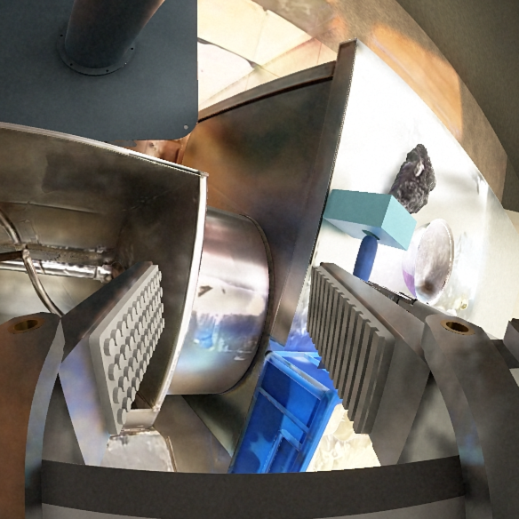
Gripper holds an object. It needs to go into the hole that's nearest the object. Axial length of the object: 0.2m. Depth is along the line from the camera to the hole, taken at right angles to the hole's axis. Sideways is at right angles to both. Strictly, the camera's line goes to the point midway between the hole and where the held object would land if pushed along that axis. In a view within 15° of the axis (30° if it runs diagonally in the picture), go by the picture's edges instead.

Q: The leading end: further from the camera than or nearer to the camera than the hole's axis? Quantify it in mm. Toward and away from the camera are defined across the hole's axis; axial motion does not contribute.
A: Unclear from this view: probably between 14.0 mm nearer and 13.0 mm further. I'd look again from closer, or from another side.
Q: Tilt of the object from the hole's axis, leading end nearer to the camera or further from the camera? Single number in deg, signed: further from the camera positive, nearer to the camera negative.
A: -6.1
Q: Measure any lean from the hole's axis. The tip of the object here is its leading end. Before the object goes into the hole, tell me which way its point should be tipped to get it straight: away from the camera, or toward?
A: Away
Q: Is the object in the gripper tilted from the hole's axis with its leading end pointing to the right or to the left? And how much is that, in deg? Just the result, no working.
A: 5.1° left
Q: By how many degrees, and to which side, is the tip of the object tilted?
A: 5.1° to the left
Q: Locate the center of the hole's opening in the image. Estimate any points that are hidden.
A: [371, 235]
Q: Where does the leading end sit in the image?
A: [371, 236]
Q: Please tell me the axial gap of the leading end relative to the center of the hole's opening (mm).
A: 1.6
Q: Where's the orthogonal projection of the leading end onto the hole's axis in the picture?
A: [370, 236]
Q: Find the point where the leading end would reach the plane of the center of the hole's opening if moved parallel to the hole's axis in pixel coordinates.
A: [372, 235]
